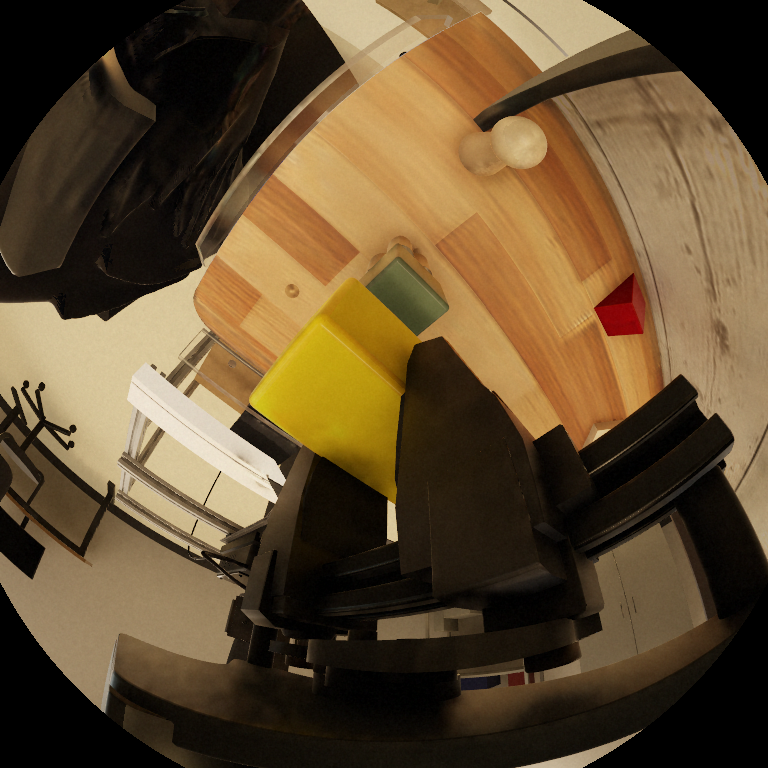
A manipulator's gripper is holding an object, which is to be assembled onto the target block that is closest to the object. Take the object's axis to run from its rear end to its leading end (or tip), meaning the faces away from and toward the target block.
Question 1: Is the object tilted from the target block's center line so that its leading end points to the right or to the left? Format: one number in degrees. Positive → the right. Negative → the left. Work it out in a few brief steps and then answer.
Leading end at (396, 380)
20 mm back along its center line: (391, 426)
If it were straight, that would be at (395, 429)
The difference has a component of 4.5 px to the left
At about 4.16 px/mm, that's 4.5 / 4.16 = 1.1 mm
Its rear end leans asin(1.1 / 20) = 3° that way, so its leading end points to the right
Answer: +3
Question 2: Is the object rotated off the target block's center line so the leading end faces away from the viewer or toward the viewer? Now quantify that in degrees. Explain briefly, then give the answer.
If it were straight, the object would be seen about 37° from end-on
It's seen about 34° from end-on
Its rear end leans 37 - 34 = 3° toward the viewer, so its leading end points away from the viewer
Answer: Away, 3 deg
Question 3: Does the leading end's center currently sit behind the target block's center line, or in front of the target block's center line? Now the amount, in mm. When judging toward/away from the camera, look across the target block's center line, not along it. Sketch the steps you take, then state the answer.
Leading end at (396, 380), target block at (397, 308)
Gap along the axis ≈ 32.4 mm
Pushed straight on, it lands at (397, 329)
Its miss has a component of 20.8 px away from the viewer
Scale that way ≈ 2.39 px/mm
Offset = 20.8 / 2.39 = 8.7 mm
Answer: Behind, 8.7 mm
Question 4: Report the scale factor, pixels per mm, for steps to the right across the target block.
2.7
